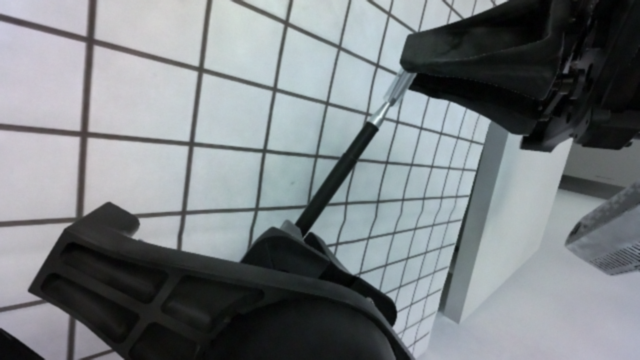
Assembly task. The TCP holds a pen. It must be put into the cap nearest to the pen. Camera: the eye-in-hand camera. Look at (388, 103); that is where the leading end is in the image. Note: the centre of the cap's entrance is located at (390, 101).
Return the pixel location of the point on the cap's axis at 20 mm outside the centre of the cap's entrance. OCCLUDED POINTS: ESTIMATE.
(374, 129)
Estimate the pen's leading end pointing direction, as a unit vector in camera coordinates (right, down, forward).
[0.57, -0.82, 0.00]
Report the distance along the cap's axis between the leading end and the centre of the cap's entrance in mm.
2.8 mm
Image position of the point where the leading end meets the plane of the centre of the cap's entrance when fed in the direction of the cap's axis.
(390, 99)
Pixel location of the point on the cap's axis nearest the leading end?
(388, 105)
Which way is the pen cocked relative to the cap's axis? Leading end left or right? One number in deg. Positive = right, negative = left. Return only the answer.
+5
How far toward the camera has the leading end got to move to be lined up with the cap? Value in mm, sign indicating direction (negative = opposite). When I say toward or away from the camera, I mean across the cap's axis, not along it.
-2.0
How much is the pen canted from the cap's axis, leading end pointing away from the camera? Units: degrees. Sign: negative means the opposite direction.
-11
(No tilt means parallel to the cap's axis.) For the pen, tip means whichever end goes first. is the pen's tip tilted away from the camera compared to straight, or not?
no
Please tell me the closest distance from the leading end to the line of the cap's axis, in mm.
2.1
